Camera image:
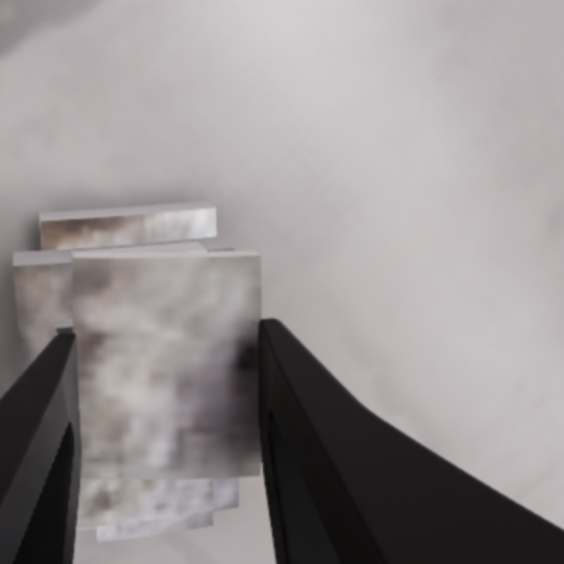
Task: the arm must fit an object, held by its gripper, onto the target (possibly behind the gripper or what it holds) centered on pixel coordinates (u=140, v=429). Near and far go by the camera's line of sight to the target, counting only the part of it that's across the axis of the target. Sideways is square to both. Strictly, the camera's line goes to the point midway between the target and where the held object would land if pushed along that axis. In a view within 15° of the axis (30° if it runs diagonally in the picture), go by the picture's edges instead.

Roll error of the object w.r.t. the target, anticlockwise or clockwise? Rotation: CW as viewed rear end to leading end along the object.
Clockwise
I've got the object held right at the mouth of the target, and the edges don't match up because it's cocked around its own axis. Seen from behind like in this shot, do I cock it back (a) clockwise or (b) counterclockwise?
b
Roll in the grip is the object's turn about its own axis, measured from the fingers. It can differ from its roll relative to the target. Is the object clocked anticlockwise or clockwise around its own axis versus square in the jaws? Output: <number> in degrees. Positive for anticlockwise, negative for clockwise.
-1
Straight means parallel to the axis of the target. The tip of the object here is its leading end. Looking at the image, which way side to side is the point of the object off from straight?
Right
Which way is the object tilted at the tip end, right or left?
Right
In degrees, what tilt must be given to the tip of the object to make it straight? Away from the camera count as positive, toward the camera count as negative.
-13°
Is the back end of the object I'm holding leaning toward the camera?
Yes.
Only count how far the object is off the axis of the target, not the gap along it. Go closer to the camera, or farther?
Farther.
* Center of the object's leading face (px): (168, 360)
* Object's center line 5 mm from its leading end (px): (168, 367)
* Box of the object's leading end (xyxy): [78, 250, 254, 459]
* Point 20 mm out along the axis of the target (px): (158, 476)
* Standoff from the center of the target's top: 26 mm
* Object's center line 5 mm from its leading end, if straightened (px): (174, 371)
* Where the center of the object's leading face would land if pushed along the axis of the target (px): (141, 311)
